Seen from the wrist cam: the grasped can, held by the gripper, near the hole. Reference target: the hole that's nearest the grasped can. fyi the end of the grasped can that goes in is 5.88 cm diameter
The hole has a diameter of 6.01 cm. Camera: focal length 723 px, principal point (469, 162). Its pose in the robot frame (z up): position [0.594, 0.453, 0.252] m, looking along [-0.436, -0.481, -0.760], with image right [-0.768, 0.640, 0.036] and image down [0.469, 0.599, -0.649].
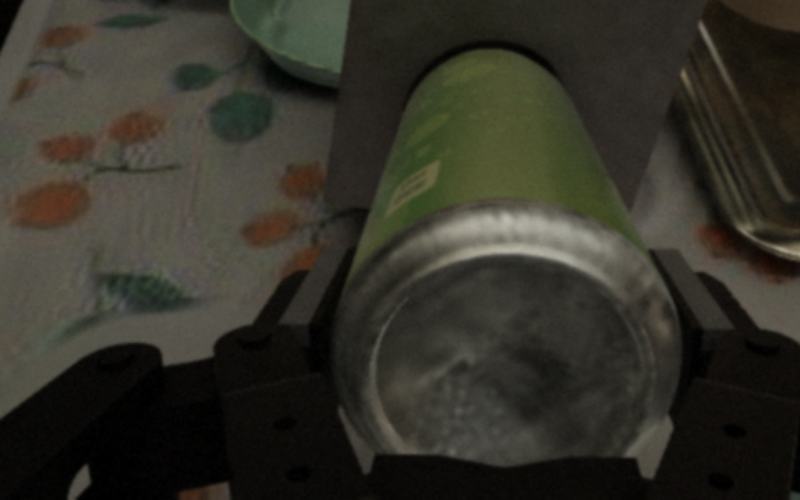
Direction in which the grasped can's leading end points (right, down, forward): [0.02, -0.32, 0.95]
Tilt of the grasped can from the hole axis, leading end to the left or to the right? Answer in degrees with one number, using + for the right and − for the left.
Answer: 4
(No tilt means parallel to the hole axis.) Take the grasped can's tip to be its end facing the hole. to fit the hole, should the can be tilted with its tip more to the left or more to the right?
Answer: left
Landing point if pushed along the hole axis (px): (486, 122)
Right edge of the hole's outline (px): (570, 98)
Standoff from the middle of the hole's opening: 6 mm
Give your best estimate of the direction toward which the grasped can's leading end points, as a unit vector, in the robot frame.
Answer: [-0.58, -0.63, -0.51]
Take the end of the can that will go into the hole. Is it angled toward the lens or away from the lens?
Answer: Away from the lens
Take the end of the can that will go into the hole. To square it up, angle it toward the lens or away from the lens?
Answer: Toward the lens
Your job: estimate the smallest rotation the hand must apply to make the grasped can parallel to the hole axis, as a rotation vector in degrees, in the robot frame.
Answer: [-9, 3, 6]
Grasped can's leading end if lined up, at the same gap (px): (489, 129)
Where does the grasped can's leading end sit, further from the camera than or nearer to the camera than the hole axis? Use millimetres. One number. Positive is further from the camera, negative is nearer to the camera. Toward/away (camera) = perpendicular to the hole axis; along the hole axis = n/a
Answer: 0
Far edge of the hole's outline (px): (507, 192)
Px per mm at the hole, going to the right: 2.8
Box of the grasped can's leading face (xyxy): [408, 48, 569, 203]
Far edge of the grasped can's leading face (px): (508, 201)
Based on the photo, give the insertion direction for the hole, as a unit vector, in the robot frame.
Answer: [-0.53, -0.77, -0.37]
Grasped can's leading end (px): (488, 129)
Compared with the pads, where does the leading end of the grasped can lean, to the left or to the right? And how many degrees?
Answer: Left, 1 degree
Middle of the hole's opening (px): (487, 122)
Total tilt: 12 degrees
